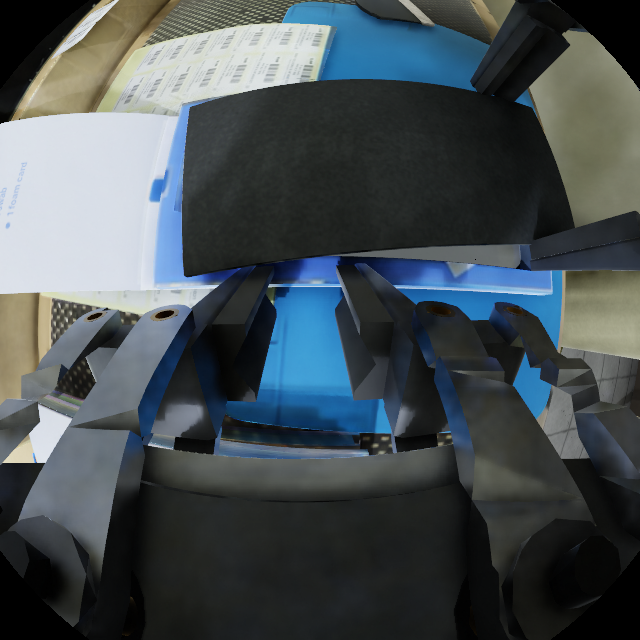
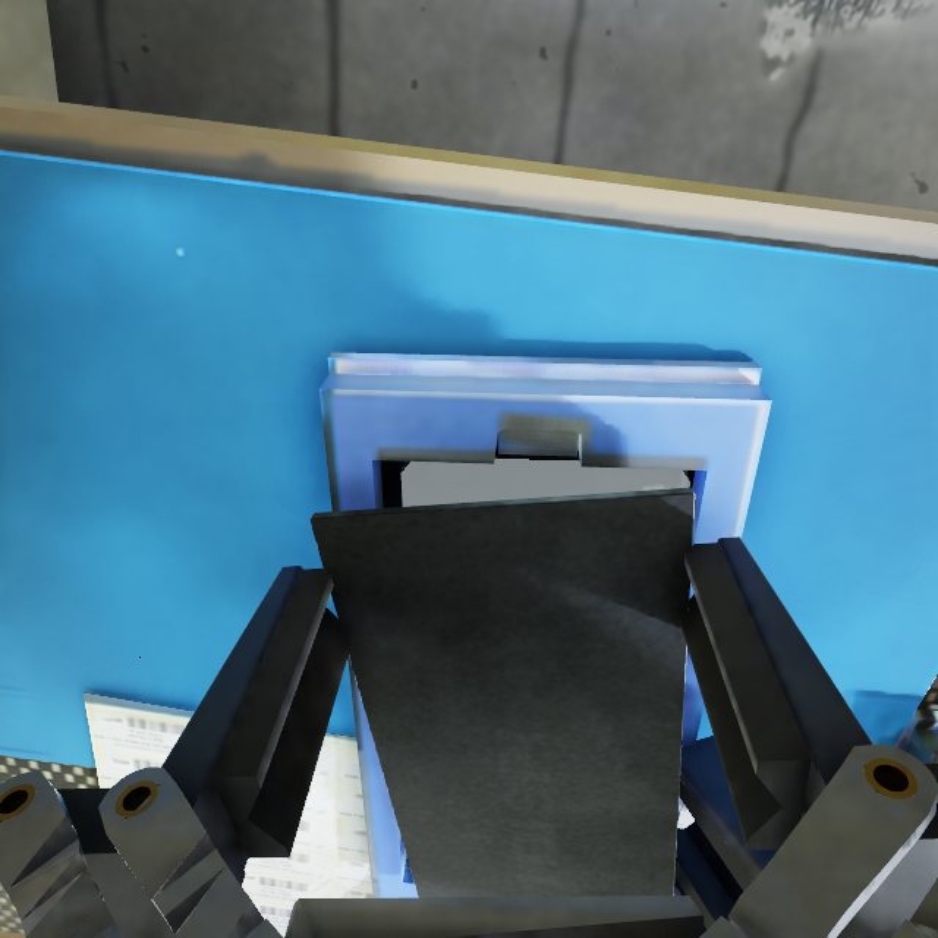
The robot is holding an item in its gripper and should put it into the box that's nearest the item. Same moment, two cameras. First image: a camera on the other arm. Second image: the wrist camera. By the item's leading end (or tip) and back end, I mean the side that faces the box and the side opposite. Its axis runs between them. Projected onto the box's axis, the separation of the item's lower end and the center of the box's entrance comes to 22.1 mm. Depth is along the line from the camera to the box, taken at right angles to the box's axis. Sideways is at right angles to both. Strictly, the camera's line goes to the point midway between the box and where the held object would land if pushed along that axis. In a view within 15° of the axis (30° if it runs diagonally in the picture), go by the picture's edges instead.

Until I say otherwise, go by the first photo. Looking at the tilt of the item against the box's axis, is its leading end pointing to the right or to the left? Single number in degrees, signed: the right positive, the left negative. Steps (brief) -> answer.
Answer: Leading end at (406, 150)
10 mm back along its center line: (413, 135)
If it were straight, that would be at (414, 135)
The difference has a component of 1.1 px to the left
At about 2.87 px/mm, that's 1.1 / 2.87 = 0.4 mm
Its back end leans asin(0.4 / 10) = 2° that way, so its leading end points to the right
Answer: 2

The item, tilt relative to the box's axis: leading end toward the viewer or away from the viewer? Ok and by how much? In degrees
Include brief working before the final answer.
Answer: Leading end at (406, 150)
10 mm back along its center line: (413, 135)
If it were straight, that would be at (414, 135)
The difference has a component of 0.5 px toward the viewer
At about 1.91 px/mm, that's 0.5 / 1.91 = 0.3 mm
Its back end leans asin(0.3 / 10) = 2° that way, so its leading end points away from the viewer
Answer: 2 deg away

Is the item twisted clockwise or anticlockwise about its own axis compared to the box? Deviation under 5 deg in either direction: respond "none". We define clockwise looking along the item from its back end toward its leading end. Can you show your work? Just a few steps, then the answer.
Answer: Across its leading end, its midline runs from (184, 180) to (556, 170)
Matched to the box, that would run from (187, 159) to (561, 189)
So it's rolled about 7° anticlockwise
Answer: Anticlockwise
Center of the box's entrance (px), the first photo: (381, 172)
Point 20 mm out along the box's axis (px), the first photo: (394, 149)
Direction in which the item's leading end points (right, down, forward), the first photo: [0.01, -0.04, 1.00]
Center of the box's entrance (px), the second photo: (524, 713)
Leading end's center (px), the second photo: (528, 766)
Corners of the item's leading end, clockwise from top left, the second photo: (310, 513), (693, 487), (670, 932), (430, 932)
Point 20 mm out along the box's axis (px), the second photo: (524, 770)
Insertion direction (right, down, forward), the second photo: [0.07, -0.48, 0.88]
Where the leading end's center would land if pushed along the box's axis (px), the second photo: (527, 703)
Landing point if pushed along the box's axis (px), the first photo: (391, 175)

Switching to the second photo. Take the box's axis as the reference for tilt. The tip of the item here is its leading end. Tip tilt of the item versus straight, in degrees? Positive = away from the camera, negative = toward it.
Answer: -3°

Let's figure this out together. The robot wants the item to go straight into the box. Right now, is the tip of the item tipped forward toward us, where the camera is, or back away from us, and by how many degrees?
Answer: Forward toward us, 3 degrees.
